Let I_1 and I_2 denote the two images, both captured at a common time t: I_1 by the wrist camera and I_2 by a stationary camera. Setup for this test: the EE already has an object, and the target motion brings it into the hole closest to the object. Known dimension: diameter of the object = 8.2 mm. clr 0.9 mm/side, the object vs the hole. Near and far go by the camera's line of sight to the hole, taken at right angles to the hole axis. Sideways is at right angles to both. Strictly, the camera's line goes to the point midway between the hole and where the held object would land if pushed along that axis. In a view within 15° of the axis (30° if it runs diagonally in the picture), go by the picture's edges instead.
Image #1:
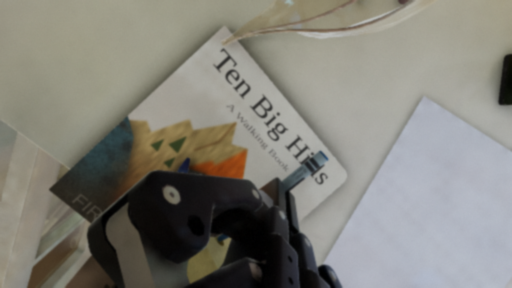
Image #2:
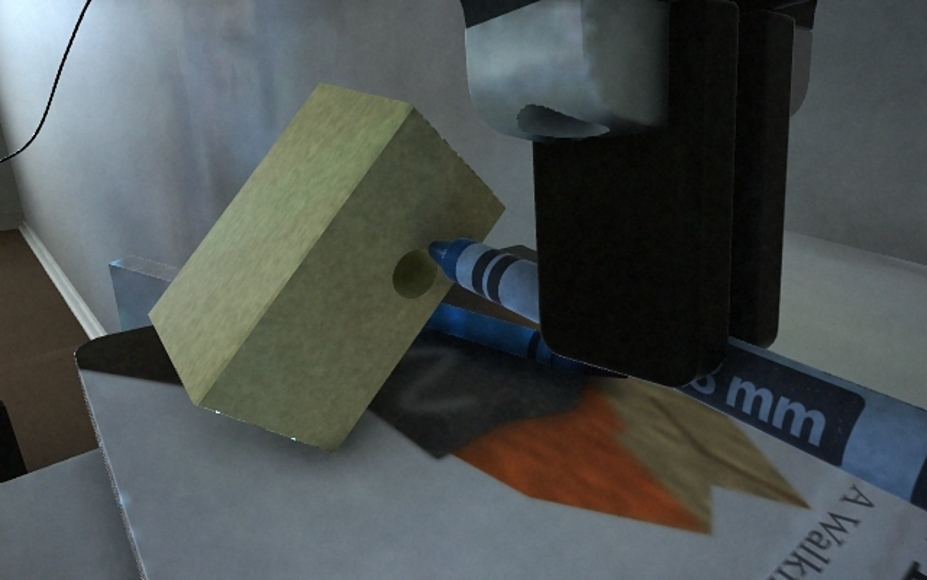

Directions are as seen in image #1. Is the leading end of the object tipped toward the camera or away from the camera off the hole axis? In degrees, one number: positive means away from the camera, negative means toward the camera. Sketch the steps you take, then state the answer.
If it were straight, the object would be seen about 68° from end-on
It's seen about 64° from end-on
Its tail end leans 68 - 64 = 4° toward the camera, so its leading end points away from the camera
Final answer: 4

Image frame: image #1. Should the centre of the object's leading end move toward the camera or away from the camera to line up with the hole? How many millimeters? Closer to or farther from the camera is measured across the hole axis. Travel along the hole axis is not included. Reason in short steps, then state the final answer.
Image #1: leading end at [218, 240], hole at [219, 239]
Image #2: leading end at [432, 248], hole at [415, 274]
Let g be the gap along the axis, d the offset away from image #1's camera, and s the offset downward in image #1
s ≈ -0.1 mm
In image #1 it looks -0.8 mm out along the axis: 0.93 g + 0.37 d = -0.8
In image #2 it looks -5.9 mm across the axis (down is positive): 0.98 d + 0.22 s = -5.9
Solving: g = 1.5 mm, d = -6.0 mm
Final answer: 6.0 mm away

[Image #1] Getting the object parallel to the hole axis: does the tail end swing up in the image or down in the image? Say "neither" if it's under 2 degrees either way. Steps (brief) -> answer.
Leading end at [218, 240]
50 mm back along its center line: [275, 194]
If it were straight, that would be at [274, 192]
The difference has a component of 1.6 px down in the image
At about 1.54 px/mm, that's 1.6 / 1.54 = 1.0 mm
Its tail end leans asin(1.0 / 50) = 1° that way, so its leading end points up in the image
Final answer: neither

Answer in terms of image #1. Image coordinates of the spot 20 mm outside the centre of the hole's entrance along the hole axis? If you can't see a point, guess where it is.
[240, 221]

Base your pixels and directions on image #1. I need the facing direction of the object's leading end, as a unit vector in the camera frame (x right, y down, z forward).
[-0.76, 0.64, 0.10]

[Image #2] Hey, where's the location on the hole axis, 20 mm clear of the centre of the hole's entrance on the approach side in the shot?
[480, 315]

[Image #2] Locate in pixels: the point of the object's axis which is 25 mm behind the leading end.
[523, 287]

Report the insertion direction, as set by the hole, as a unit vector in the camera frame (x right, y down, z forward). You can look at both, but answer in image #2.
[-0.60, -0.36, 0.72]

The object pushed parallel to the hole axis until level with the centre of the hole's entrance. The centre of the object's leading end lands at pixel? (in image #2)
[428, 245]

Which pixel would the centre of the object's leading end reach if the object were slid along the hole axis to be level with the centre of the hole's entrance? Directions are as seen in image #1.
[216, 241]

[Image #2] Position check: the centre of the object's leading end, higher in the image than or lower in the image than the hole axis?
higher

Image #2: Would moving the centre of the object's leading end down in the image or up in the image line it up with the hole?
down
